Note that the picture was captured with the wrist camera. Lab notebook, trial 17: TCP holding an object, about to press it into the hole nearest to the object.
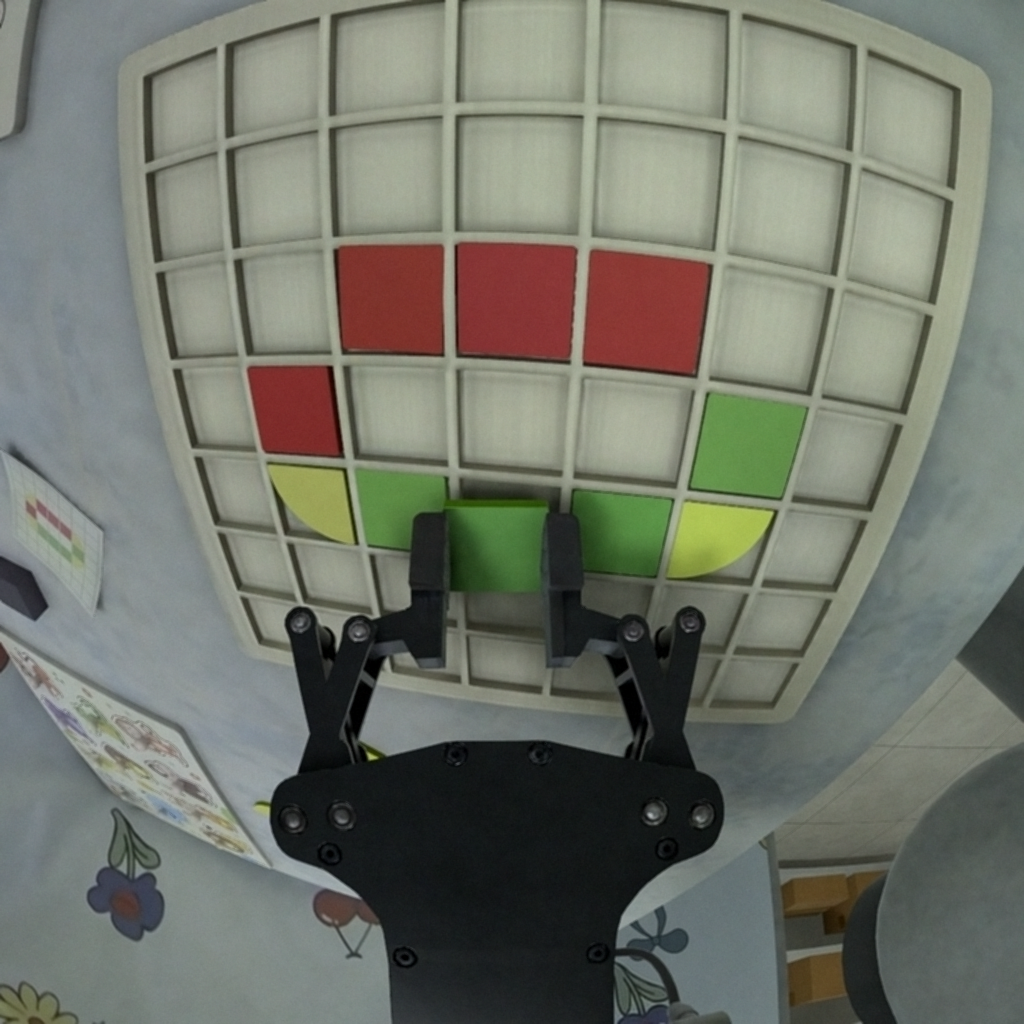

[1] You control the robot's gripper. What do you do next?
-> Tilt the object's tail end 9 deg left and 5 deg farther from the camera, pivoting on its leading end. Shift the object 0.0022 m right. Then push it straight in.
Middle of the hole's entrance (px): (508, 525)
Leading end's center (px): (495, 543)
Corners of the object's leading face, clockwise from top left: (442, 499), (548, 500), (542, 583), (447, 583)
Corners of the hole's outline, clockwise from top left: (458, 477), (562, 487), (554, 568), (461, 558)
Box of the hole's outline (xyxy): [458, 477, 562, 568]
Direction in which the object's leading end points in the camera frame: [-0.04, -0.51, 0.86]
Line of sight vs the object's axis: 34 deg
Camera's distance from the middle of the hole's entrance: 14.2 cm
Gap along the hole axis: 0.0091 m
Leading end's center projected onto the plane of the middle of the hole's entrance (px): (500, 523)
